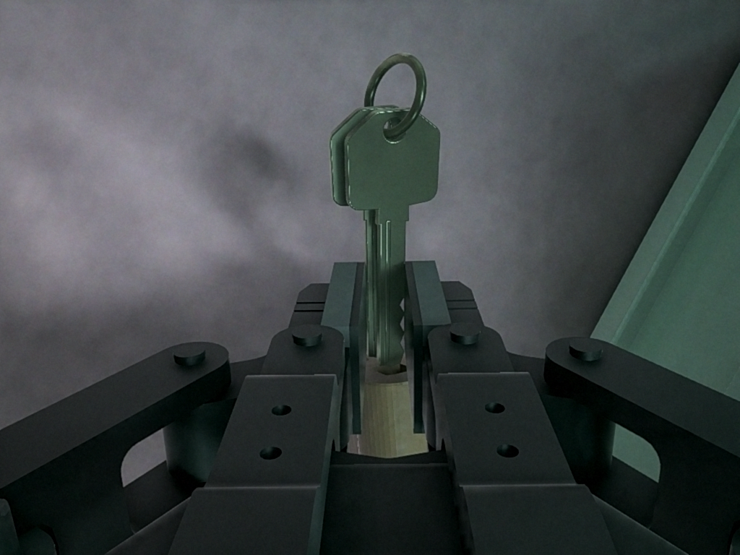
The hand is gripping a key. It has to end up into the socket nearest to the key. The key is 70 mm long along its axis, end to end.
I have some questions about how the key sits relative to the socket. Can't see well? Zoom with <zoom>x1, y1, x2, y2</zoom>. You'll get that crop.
<zoom>280, 240, 460, 420</zoom>
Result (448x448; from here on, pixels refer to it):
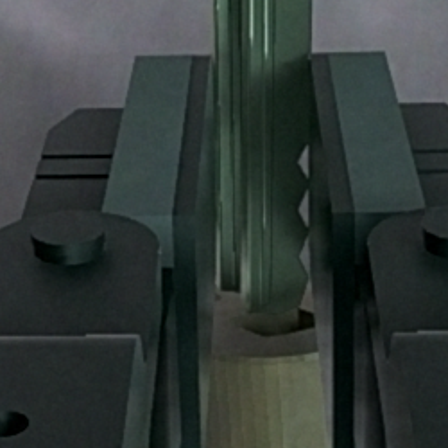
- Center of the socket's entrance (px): x=279, y=321
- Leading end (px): x=258, y=301
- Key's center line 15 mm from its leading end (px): x=258, y=163
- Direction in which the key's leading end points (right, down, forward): [0.01, 0.89, 0.45]
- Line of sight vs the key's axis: 56°
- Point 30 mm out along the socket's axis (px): x=256, y=11
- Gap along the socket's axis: 0.002 m
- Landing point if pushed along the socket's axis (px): x=260, y=322
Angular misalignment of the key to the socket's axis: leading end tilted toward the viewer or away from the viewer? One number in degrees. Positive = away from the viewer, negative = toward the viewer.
15
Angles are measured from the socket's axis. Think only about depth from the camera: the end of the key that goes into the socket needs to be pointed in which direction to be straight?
Toward the camera
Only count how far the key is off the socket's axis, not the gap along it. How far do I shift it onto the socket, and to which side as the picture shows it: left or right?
2 mm to the right
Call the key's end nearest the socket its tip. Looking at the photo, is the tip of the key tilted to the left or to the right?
To the left.
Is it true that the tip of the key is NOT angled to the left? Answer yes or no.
no
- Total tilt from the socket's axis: 15°
